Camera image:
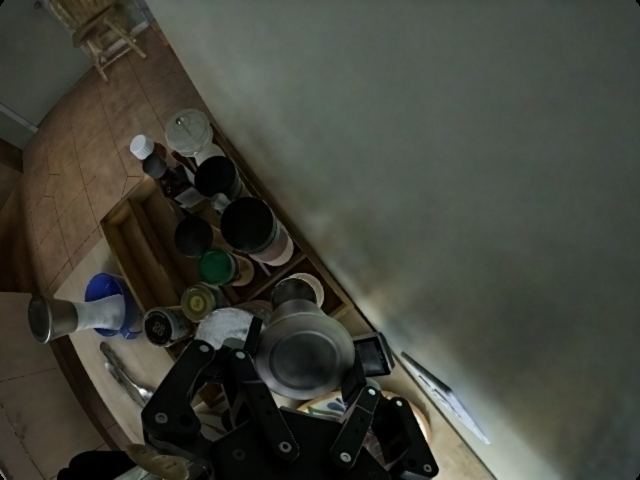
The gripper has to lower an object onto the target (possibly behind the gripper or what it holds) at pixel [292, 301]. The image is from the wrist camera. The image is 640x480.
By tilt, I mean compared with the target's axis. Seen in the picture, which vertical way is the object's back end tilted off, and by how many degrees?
Down, 13°
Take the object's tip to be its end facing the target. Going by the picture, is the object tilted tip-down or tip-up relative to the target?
tip-up
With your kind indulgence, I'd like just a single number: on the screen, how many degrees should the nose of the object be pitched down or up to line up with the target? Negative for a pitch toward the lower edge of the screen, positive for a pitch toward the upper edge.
-13°
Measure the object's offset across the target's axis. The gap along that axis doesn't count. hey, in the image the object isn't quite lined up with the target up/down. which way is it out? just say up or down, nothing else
down
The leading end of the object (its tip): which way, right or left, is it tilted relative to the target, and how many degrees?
Left, 8°
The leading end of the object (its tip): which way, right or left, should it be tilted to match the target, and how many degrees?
Right, 8°
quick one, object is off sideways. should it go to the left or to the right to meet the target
to the left
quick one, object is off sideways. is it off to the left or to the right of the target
to the right
